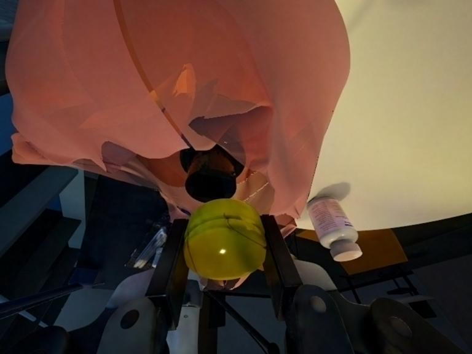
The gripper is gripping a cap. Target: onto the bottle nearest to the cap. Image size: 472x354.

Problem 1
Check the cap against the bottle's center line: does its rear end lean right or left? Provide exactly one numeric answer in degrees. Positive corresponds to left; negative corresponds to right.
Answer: 0
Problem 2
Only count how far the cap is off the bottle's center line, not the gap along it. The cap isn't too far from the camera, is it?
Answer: Yes, it is.
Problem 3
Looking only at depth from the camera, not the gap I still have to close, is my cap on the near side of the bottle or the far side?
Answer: It's on the far side.
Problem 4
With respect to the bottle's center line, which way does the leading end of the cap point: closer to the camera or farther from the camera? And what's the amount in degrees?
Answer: 15° farther
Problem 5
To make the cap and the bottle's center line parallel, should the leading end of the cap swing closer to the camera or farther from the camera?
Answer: closer
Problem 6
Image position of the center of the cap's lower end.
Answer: x=225, y=228
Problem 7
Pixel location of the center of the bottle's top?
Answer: x=211, y=188
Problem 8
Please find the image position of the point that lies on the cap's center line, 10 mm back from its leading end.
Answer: x=225, y=243
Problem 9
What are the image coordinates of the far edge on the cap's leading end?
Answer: x=223, y=252
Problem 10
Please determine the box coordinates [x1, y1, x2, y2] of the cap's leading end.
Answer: [187, 198, 261, 252]
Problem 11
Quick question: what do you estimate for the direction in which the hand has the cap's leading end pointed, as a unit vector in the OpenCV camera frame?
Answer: [-0.06, -0.49, 0.87]
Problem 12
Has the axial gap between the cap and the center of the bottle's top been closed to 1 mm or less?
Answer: no
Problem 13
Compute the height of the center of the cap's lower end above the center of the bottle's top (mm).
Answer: 26.5
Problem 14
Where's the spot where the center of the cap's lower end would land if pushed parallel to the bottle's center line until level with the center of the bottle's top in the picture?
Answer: x=225, y=191
